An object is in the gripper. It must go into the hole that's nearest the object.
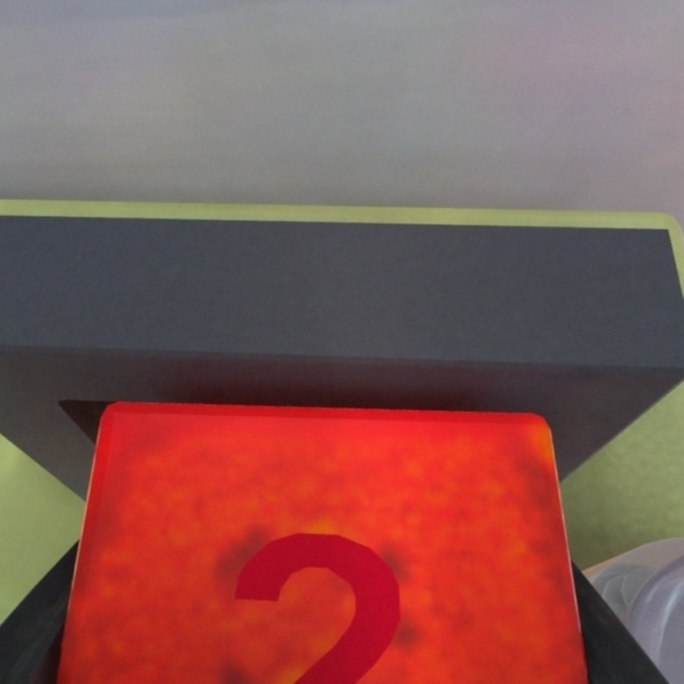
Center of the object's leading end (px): [319, 469]
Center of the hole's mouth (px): [255, 457]
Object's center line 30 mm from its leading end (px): [317, 667]
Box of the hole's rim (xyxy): [53, 399, 439, 498]
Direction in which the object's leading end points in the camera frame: [0.05, -0.85, 0.53]
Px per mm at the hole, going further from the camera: 1.3
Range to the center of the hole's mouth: 15.9 cm
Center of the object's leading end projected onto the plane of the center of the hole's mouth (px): [321, 427]
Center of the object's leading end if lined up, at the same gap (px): [253, 494]
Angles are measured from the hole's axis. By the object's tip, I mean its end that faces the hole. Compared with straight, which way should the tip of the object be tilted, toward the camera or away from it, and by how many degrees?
Toward the camera, 4°
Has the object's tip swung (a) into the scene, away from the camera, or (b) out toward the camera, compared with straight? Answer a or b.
a
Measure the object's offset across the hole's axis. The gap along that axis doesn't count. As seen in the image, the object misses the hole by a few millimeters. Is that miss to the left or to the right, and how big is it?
To the right, 11.9 mm
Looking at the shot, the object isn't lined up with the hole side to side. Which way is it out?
Right
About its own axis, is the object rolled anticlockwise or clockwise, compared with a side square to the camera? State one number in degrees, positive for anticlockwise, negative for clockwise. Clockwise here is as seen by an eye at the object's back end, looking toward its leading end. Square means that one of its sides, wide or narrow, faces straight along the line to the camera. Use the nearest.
0
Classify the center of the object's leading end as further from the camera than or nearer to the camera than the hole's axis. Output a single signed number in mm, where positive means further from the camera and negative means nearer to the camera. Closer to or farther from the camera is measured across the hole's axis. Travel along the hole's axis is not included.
-22.6
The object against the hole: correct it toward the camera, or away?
away
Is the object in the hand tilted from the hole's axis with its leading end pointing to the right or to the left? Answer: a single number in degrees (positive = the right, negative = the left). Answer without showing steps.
-1
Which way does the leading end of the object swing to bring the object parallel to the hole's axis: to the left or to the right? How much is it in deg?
Right, 1°
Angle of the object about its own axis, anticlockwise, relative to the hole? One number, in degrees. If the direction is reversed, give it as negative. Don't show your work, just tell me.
0
